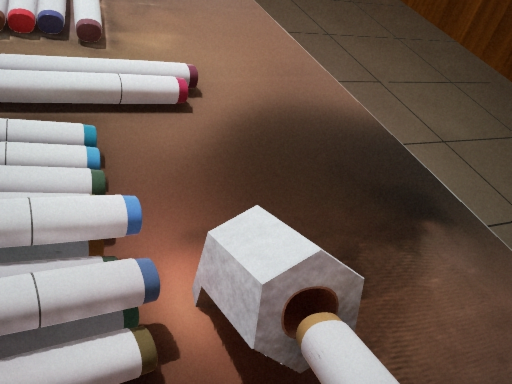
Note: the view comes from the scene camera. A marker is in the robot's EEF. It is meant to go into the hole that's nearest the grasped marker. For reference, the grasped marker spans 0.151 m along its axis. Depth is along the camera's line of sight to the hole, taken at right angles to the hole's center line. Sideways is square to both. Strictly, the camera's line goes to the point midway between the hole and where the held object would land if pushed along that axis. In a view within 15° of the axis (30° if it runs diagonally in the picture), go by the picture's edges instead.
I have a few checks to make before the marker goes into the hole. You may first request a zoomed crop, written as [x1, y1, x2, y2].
[250, 250, 370, 370]
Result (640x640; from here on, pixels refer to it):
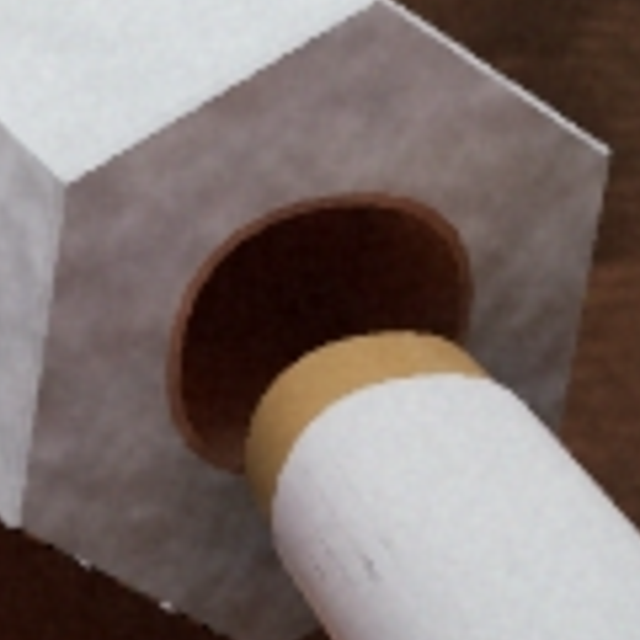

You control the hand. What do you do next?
Swing the marker's back end 7° toward the top of the picture, pivoting on its leading end. Shift the marker 2 mm toward the top of the picture and 4 mm to the near side. Then slide it straight in.

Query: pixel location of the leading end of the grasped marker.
[359, 424]

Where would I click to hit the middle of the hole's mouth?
[322, 336]

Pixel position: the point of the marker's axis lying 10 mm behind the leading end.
[441, 531]

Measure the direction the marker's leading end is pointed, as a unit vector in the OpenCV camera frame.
[-0.33, -0.35, 0.88]

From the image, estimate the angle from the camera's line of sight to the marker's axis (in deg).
43

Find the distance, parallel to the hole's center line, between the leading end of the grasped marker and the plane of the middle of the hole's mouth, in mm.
2 mm

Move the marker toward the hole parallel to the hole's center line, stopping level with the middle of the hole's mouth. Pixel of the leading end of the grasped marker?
[342, 408]

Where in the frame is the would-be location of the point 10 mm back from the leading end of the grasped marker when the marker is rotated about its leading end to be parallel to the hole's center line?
[455, 514]
